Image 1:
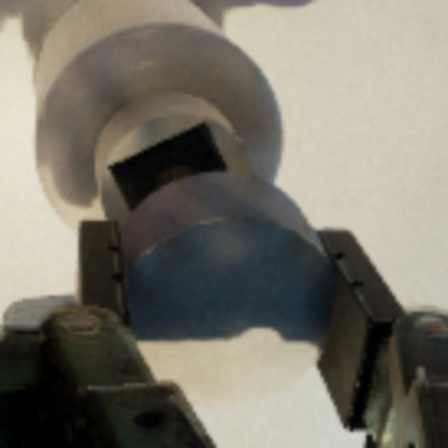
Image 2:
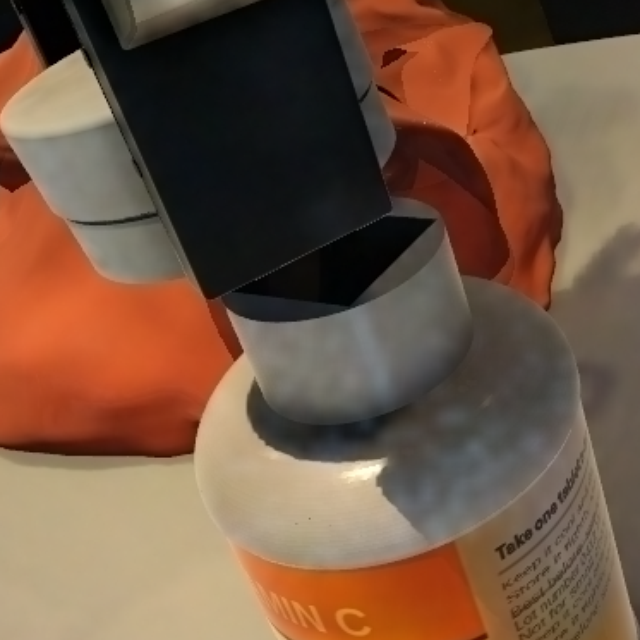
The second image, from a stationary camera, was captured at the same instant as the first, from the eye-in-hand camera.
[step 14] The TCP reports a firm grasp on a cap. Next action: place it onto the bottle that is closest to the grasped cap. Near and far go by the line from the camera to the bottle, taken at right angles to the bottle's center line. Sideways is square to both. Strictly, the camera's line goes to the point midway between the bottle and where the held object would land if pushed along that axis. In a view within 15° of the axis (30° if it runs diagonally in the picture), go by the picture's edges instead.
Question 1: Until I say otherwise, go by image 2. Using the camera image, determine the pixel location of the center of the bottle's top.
[333, 254]
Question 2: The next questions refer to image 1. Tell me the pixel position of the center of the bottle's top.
[178, 188]
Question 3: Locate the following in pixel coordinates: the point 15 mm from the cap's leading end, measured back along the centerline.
[225, 307]
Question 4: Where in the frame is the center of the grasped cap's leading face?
[214, 263]
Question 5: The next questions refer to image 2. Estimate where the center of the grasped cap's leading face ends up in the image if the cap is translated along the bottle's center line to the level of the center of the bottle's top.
[289, 297]
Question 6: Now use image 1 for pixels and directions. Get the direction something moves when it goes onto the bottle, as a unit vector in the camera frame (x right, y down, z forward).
[-0.01, -0.31, 0.95]
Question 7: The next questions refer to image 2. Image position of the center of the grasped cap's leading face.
[245, 188]
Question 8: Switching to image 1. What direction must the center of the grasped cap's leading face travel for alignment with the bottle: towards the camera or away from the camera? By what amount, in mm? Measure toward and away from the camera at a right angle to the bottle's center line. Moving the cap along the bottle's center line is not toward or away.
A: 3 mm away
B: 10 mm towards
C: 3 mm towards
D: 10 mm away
B
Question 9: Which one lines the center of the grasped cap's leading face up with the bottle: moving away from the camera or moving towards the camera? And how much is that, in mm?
Towards, 10 mm
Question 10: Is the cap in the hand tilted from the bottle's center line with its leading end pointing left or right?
Right
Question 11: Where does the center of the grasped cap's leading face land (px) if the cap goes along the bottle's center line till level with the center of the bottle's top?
[200, 229]
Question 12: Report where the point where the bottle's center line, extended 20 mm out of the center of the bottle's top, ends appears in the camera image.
[194, 229]
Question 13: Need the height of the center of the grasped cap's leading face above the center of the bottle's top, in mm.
16 mm
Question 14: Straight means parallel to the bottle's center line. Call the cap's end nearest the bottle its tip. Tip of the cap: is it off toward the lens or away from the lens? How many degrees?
Toward the lens, 3°
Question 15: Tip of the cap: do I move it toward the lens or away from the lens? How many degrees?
Away from the lens, 3°
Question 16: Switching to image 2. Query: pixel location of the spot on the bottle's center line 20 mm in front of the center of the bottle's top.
[284, 119]
